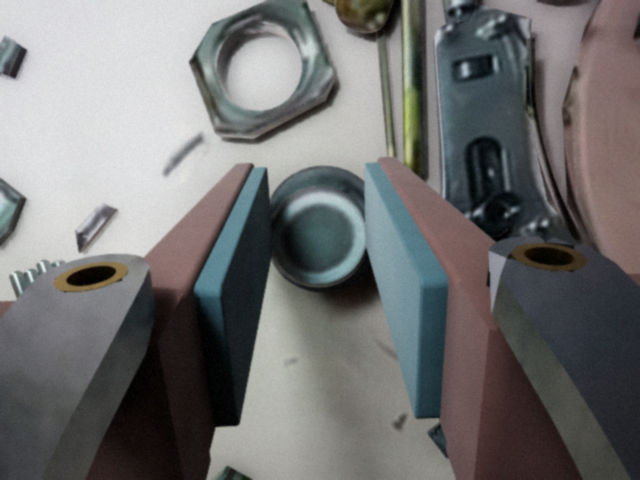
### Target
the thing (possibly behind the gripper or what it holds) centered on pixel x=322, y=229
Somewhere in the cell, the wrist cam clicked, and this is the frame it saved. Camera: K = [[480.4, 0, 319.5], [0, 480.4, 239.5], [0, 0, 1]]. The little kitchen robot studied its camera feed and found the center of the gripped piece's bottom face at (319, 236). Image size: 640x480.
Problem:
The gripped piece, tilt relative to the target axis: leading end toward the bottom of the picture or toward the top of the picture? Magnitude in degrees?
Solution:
up, 7°
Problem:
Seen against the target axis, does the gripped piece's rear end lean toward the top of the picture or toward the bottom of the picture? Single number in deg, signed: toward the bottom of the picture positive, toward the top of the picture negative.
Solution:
+7
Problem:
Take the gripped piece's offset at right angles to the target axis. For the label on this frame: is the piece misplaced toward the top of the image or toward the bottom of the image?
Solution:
Bottom
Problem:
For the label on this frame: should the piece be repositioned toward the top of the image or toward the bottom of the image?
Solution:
Top
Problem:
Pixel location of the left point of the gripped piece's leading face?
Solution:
(268, 236)
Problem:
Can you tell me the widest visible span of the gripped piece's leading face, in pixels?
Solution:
101 px
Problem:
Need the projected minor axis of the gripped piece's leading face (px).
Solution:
98 px
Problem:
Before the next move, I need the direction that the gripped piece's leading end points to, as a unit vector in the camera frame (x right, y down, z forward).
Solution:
[-0.01, -0.14, 0.99]
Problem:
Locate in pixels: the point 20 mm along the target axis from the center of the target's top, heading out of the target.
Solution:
(316, 229)
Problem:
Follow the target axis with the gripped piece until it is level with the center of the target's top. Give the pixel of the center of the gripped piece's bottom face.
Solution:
(321, 235)
